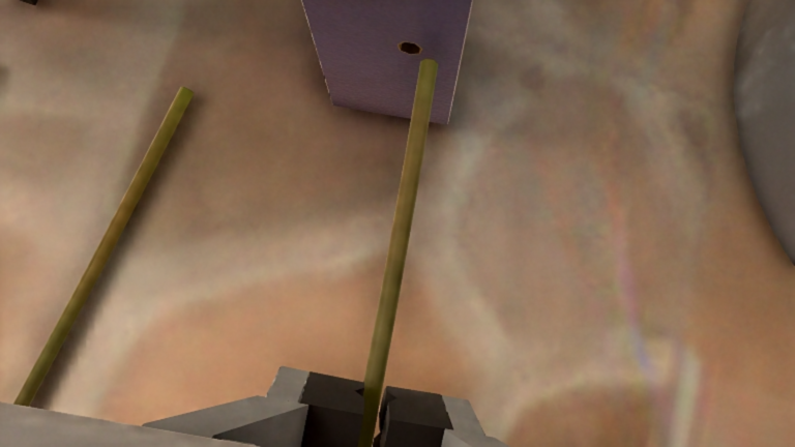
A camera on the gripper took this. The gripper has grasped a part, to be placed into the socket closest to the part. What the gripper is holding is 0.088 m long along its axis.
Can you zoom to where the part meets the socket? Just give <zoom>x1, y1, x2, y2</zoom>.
<zoom>310, 20, 510, 220</zoom>
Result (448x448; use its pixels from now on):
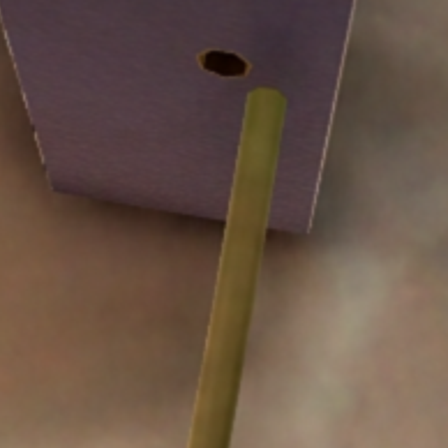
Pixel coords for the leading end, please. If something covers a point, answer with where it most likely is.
(267,97)
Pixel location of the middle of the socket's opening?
(223,63)
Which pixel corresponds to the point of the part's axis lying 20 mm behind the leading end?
(233,286)
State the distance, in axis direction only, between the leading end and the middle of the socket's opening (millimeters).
2.9 mm
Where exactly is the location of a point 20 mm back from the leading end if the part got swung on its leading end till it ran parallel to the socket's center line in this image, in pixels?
(230,293)
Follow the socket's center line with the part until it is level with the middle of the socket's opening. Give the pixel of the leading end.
(272,70)
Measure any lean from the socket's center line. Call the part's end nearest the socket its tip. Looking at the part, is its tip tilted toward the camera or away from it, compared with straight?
away
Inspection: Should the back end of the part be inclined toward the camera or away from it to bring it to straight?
The back end should be inclined 5° away from the camera.
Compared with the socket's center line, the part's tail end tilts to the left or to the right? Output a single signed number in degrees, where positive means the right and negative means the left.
0
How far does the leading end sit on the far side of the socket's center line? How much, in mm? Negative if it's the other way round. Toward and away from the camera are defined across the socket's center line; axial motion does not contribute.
-0.6
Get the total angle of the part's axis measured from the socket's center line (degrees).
5 degrees
